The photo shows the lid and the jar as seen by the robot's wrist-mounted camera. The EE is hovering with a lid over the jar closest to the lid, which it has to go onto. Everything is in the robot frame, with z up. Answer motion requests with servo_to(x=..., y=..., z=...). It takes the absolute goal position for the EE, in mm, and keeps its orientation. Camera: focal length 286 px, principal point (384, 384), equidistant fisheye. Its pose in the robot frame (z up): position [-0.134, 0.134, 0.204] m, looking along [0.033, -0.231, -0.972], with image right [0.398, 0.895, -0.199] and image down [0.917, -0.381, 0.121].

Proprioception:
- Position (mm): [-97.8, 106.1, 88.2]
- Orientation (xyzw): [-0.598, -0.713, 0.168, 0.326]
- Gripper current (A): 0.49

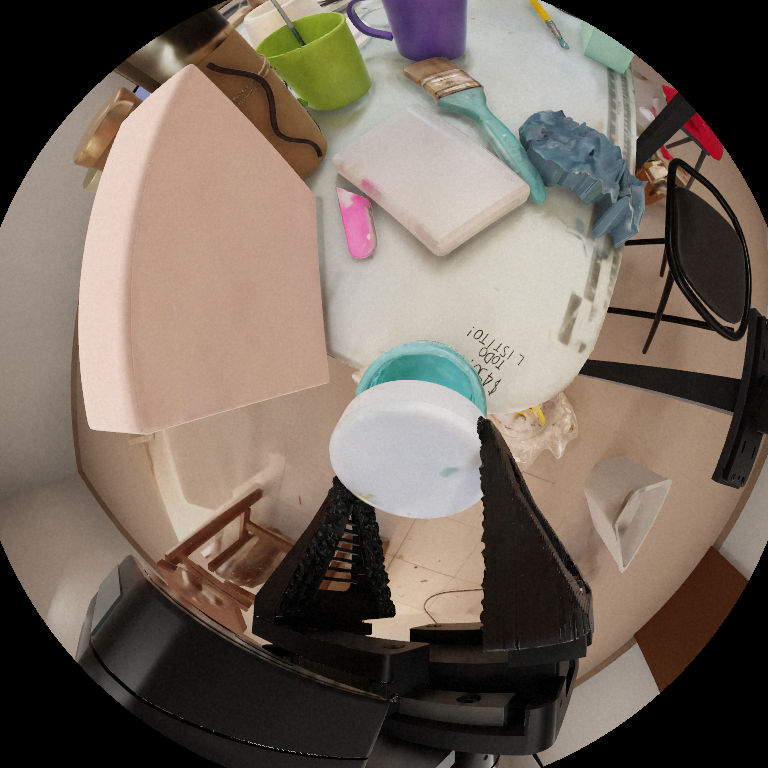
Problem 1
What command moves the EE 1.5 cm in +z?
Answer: servo_to(x=-97.8, y=106.1, z=103.2)

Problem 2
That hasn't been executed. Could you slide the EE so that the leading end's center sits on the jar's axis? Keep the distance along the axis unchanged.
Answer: servo_to(x=-108.3, y=111.2, z=88.2)

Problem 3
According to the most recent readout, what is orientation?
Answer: [-0.598, -0.713, 0.168, 0.326]
